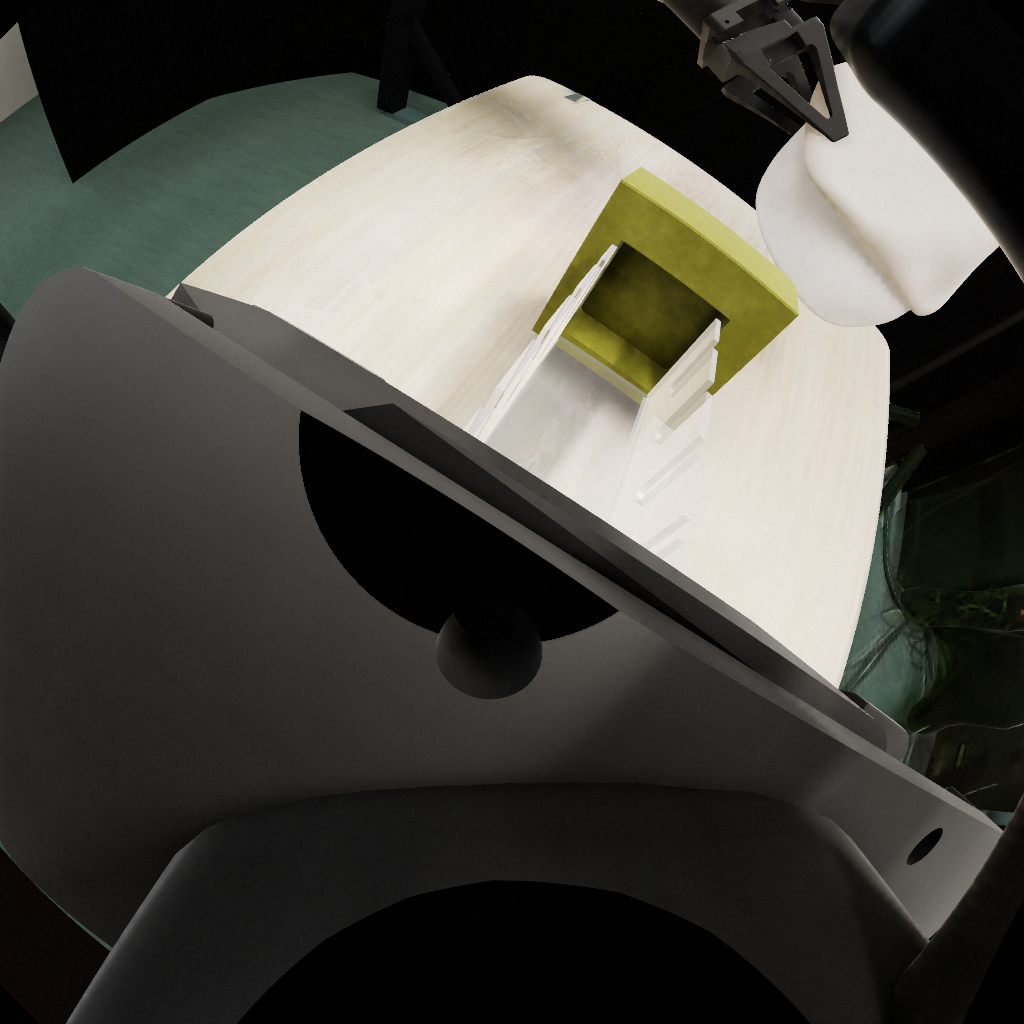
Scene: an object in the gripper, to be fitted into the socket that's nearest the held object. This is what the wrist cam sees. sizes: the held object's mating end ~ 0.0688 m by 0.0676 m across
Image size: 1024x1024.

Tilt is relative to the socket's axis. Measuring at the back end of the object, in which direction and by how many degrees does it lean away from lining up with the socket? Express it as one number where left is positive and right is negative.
-2°
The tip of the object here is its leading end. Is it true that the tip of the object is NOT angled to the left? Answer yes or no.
no
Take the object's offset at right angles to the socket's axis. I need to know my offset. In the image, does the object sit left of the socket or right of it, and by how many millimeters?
Left of it, 3 mm
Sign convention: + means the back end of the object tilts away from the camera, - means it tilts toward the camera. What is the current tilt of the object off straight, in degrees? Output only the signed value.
-4
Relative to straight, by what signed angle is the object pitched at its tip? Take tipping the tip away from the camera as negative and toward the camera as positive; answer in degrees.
-4°
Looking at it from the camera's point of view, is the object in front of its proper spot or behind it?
behind
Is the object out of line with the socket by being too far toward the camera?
No
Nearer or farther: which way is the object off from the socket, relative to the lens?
Farther
